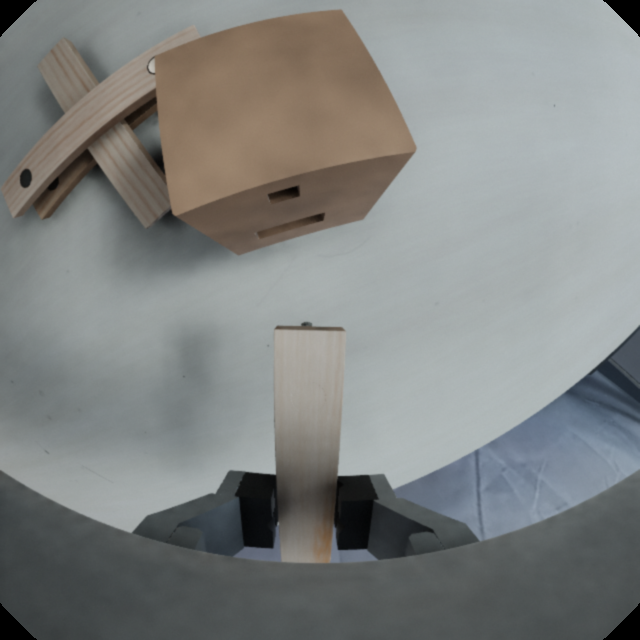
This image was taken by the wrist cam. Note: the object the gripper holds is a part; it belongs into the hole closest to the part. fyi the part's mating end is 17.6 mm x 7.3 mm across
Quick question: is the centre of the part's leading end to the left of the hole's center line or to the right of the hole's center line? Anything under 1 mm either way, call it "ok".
left
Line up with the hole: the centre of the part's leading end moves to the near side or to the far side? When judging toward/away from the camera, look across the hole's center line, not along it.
far side
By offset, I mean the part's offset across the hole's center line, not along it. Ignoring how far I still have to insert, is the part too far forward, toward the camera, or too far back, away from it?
It's too far forward.
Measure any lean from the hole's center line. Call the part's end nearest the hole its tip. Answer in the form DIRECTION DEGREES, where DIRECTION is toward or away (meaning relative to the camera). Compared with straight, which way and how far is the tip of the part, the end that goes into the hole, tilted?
toward 2
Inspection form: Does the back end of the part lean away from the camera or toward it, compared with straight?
The back end leans 2° away from the camera.
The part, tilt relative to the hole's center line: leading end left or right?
right
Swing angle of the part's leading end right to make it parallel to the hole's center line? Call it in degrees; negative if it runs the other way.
-18
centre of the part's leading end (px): [310, 327]
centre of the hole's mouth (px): [290, 226]
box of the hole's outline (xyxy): [254, 212, 325, 239]
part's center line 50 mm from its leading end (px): [305, 489]
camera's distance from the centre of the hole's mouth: 7.9 cm
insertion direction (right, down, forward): [-0.28, -0.95, -0.09]
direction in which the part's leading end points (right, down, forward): [0.04, -0.99, -0.11]
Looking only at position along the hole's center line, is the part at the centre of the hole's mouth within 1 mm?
no
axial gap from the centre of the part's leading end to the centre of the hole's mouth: 27.0 mm
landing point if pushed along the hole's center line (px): [279, 226]
